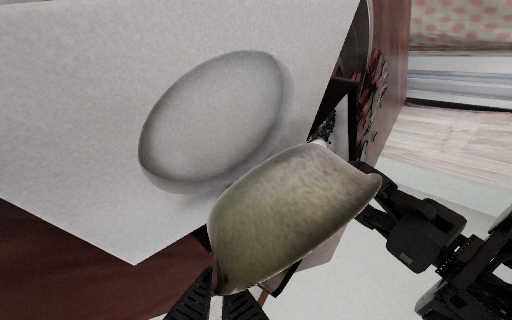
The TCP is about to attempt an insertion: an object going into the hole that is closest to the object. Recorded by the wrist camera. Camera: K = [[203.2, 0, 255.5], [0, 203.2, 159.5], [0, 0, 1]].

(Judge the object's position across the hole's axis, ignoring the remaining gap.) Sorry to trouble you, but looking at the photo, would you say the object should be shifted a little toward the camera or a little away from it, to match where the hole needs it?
toward
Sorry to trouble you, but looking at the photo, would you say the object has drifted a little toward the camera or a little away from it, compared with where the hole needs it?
away
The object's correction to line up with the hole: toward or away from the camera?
Toward
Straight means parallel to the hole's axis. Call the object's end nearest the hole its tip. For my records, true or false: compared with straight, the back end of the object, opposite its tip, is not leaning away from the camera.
False
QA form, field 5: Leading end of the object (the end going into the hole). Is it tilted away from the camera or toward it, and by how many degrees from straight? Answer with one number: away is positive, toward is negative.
-18°
